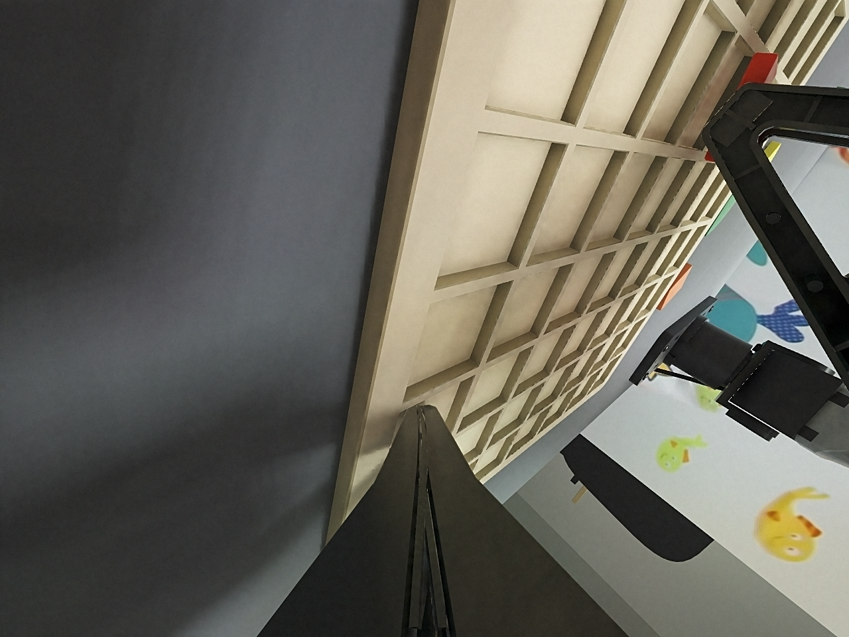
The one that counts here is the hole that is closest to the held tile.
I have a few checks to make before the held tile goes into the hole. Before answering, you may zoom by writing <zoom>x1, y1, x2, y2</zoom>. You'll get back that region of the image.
<zoom>580, 0, 840, 260</zoom>
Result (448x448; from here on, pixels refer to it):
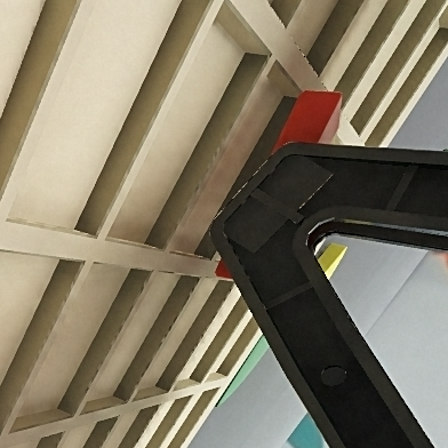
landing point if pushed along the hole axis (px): (227, 188)
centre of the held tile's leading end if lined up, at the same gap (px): (272, 181)
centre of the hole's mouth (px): (238, 174)
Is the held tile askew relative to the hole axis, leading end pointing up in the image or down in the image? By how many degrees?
5 degrees down
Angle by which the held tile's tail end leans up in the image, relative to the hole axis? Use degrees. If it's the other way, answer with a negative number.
5
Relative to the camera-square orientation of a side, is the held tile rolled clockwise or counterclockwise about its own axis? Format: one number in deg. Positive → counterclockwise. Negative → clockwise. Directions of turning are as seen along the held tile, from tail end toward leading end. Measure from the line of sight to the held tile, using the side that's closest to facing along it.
-5
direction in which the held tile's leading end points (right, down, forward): [-0.75, -0.42, 0.51]
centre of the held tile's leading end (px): (260, 196)
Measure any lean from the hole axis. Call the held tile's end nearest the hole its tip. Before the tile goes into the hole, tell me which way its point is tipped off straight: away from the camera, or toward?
Toward
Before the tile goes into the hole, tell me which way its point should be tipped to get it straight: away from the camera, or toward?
Away
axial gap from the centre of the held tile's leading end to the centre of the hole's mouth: 5 mm
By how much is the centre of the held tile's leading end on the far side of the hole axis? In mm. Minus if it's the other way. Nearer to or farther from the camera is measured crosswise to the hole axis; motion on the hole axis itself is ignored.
-2
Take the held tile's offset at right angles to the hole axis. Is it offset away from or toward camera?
Toward
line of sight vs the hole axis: 75 degrees
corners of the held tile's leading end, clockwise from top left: (302, 88), (304, 122), (228, 278), (212, 275)
